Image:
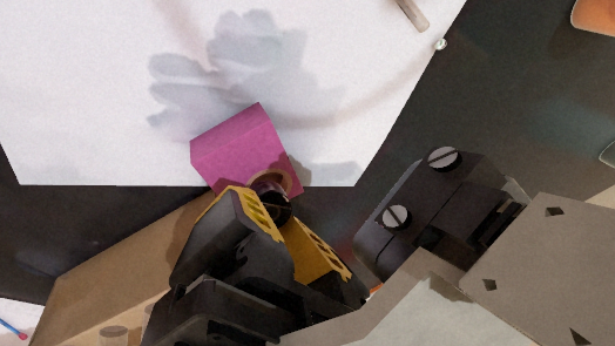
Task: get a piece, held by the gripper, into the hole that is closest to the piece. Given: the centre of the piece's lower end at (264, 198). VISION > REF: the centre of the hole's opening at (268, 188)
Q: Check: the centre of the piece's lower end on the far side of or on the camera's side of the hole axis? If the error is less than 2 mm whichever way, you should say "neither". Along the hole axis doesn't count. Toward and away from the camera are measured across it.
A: camera's side
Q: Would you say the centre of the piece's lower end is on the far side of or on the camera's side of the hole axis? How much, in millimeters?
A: camera's side, 3.9 mm
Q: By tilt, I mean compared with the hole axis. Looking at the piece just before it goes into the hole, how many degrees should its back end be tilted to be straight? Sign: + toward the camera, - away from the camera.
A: -16°
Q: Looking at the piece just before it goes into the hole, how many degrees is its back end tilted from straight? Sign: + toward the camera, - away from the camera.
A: +16°
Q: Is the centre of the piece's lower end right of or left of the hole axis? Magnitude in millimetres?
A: left, 5.8 mm
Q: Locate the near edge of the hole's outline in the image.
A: (263, 174)
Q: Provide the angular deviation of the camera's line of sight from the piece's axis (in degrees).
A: 30°
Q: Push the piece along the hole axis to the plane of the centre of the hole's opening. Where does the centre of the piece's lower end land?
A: (260, 187)
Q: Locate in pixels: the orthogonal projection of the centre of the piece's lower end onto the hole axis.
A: (273, 199)
